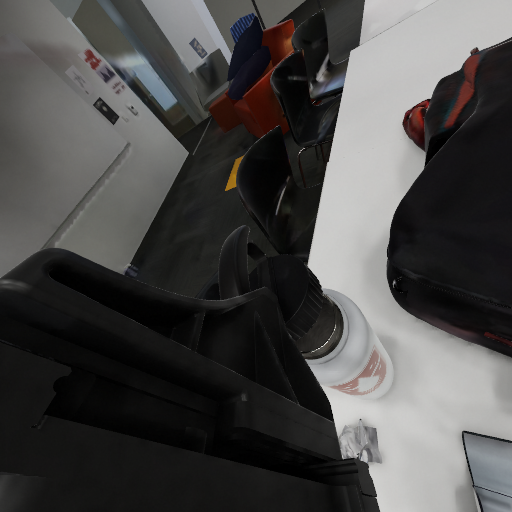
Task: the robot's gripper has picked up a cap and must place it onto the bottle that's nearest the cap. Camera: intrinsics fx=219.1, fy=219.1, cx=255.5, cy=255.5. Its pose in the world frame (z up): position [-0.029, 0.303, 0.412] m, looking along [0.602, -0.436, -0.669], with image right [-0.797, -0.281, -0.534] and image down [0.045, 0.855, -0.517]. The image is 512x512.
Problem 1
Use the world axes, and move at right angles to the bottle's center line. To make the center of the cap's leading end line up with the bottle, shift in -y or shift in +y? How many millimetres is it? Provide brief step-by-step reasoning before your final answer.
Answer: Move right ≈ 4.6 mm, along [-0.94, -0.33, 0.00]
Move down in the image ≈ 4.8 mm, along [-0.33, 0.94, 0.00]
y: 4.6 × -0.33 + 4.8 × 0.94 = 3.0 mm
So: 3.0 mm +y

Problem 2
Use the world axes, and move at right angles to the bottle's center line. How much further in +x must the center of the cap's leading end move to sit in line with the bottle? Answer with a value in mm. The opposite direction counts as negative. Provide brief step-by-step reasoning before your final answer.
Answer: Move right ≈ 4.6 mm, along [-0.94, -0.33, 0.00]
Move down in the image ≈ 4.8 mm, along [-0.33, 0.94, 0.00]
x: 4.6 × -0.94 + 4.8 × -0.33 = -5.9 mm
So: -5.9

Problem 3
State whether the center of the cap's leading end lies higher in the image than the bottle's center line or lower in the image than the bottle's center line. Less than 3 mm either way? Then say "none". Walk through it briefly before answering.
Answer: Leading end at (284, 304), bottle at (303, 319)
Gap along the axis ≈ 27.0 mm
Pushed straight on, it lands at (298, 315)
Its miss has a component of 5.2 px up in the image
Scale that way ≈ 1.08 px/mm
Offset = 5.2 / 1.08 = 4.8 mm
So: Higher

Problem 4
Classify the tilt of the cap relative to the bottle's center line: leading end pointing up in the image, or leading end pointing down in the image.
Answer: Down

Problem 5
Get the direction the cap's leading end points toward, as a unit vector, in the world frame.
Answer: [-0.14, 0.07, -0.99]

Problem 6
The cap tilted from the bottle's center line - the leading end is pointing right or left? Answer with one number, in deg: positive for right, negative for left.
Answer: 7

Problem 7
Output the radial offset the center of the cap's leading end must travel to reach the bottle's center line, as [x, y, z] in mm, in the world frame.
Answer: [-5.9, 3.0, 0.0]

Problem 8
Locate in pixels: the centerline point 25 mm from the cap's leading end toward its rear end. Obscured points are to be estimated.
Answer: (266, 289)

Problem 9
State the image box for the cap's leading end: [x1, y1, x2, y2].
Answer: [252, 268, 323, 346]

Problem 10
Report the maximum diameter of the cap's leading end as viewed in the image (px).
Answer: 84

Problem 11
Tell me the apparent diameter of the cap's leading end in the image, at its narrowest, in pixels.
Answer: 63

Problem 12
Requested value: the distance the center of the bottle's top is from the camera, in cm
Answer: 20.6 cm

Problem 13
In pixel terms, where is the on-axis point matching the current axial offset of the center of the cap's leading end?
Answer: (290, 308)

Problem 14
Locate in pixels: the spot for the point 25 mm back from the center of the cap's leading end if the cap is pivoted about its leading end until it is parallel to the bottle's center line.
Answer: (269, 291)
